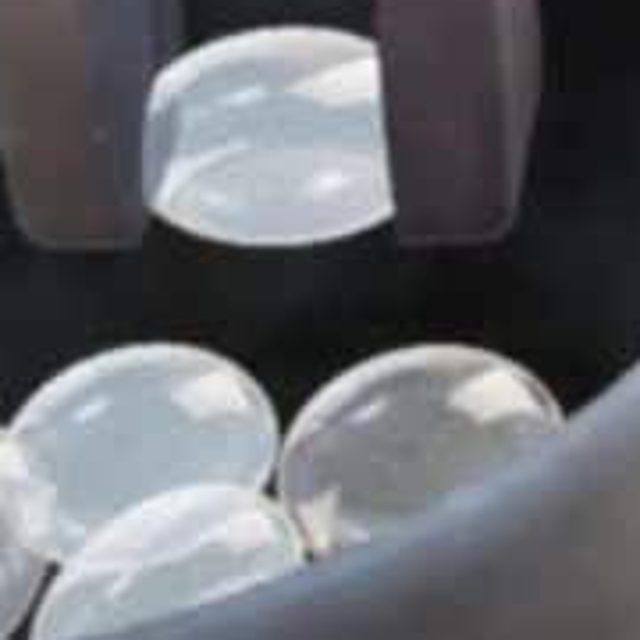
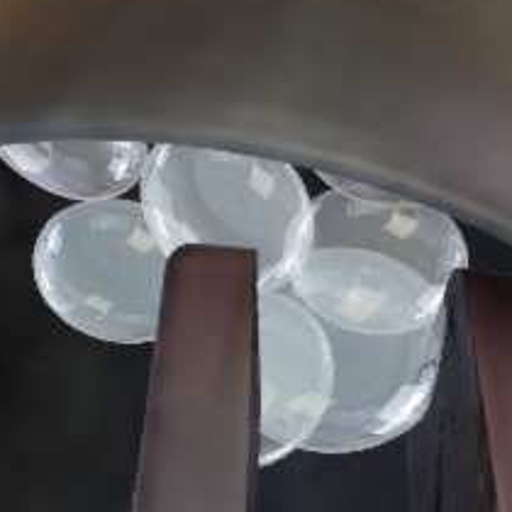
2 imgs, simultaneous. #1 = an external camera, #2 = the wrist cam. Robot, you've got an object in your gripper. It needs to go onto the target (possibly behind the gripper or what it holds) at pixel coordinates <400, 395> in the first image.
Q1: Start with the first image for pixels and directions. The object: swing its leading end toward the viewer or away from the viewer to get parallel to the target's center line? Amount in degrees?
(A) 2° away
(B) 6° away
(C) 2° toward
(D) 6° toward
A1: B

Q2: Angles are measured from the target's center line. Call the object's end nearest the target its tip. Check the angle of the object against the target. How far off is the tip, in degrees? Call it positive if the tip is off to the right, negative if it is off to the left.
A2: -11°

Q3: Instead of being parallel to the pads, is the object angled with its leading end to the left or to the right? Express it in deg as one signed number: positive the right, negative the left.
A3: 0

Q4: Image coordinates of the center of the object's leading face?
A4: [291, 190]

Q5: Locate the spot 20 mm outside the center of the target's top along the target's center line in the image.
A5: [320, 139]

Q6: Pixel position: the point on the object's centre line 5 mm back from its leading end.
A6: [283, 115]

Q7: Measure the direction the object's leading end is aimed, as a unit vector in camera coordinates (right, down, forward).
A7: [0.03, 0.84, 0.53]

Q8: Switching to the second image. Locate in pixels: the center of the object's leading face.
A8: [334, 319]

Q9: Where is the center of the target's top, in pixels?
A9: [386, 166]

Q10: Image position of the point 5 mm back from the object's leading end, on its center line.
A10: [336, 365]

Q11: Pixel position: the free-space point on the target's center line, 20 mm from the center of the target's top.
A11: [360, 344]

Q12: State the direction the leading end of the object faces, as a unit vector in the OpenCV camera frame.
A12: [-0.04, -0.47, 0.88]

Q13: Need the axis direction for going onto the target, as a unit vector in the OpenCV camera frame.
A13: [0.13, -0.57, 0.81]

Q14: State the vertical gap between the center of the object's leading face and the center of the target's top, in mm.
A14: 17.3

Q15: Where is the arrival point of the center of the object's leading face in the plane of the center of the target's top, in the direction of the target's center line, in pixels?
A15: [359, 168]

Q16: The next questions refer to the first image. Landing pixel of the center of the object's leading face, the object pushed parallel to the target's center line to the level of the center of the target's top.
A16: [362, 409]
